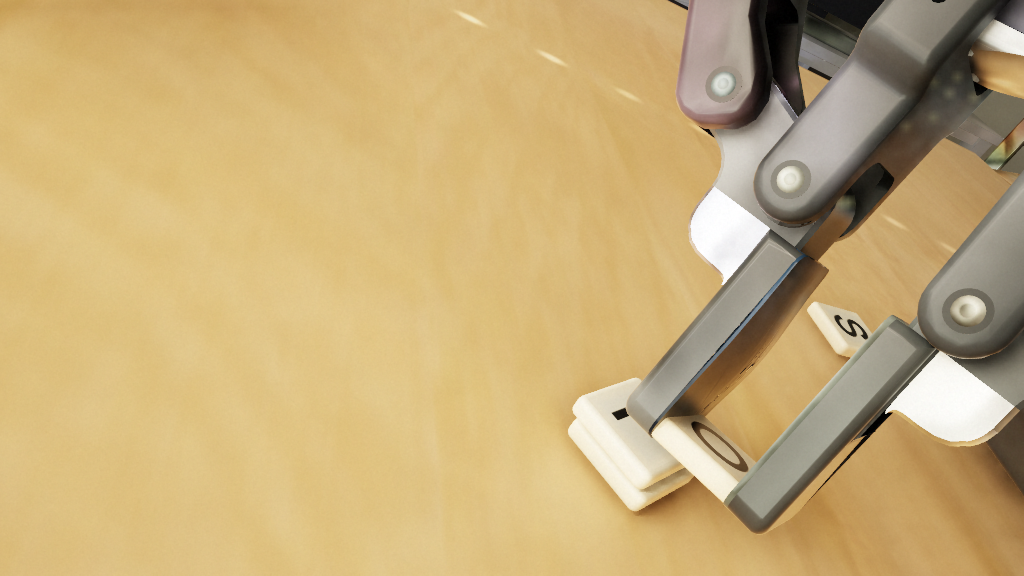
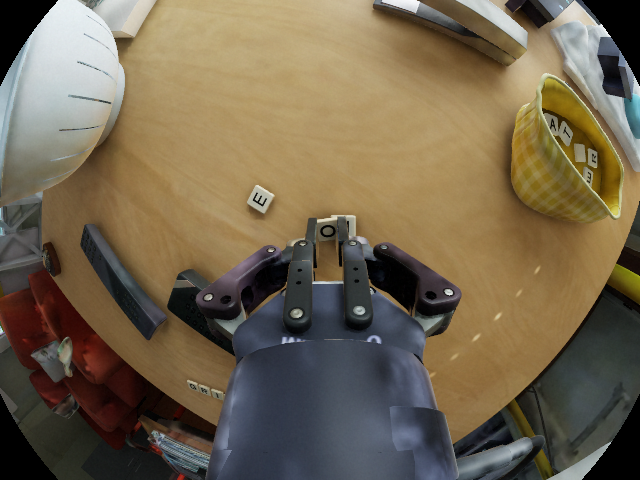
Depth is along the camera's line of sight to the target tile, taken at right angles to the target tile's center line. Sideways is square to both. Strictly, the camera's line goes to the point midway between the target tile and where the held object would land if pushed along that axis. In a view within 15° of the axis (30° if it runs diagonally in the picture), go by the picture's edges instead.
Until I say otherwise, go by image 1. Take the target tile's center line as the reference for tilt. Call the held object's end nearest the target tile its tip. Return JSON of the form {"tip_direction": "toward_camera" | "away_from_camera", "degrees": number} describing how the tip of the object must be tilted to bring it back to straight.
{"tip_direction": "away_from_camera", "degrees": 17}
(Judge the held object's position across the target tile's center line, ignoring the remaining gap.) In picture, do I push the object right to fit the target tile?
No
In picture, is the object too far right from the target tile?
Yes
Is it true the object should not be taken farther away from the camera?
No
